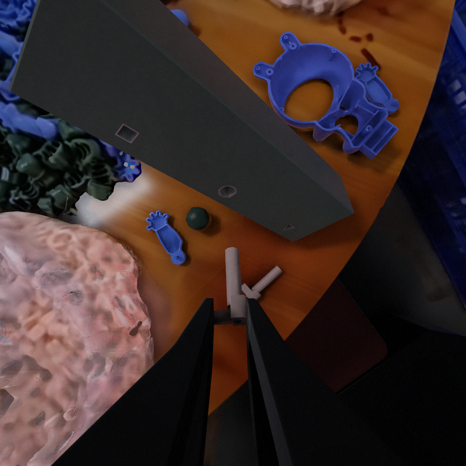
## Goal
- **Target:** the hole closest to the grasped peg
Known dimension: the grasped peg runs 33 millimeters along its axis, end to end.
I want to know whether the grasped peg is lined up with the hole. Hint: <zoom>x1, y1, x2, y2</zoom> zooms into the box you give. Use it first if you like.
<zoom>140, 150, 310, 320</zoom>
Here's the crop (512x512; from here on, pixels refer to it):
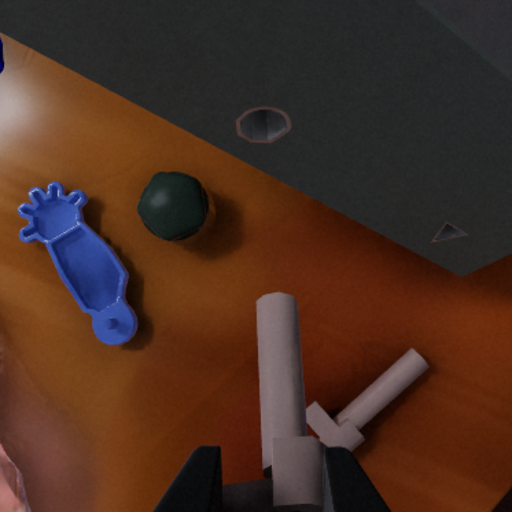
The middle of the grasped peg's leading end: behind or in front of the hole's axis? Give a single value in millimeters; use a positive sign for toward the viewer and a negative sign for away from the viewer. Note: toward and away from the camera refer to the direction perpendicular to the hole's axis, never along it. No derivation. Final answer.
-2.7
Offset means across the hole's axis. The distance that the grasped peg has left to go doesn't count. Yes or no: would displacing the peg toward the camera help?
Yes
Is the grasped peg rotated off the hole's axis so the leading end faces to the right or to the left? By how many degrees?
right, 1 deg
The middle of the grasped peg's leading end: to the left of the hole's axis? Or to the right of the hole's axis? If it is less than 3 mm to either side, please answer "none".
none
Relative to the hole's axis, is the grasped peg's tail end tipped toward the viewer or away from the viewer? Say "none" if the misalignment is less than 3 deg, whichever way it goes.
toward
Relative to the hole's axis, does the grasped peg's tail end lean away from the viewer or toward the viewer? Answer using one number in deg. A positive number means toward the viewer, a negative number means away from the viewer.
6
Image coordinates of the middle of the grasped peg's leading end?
[276, 304]
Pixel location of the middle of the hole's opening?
[263, 125]
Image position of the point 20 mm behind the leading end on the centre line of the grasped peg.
[283, 426]
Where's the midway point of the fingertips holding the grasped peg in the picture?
[271, 482]
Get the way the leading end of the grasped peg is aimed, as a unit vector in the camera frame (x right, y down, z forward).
[-0.05, -0.79, 0.61]
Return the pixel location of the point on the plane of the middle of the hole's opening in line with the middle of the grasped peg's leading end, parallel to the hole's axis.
[264, 135]
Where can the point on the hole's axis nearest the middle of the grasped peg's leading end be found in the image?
[275, 295]
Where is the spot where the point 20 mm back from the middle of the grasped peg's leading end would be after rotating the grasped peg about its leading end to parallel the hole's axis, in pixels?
[286, 432]
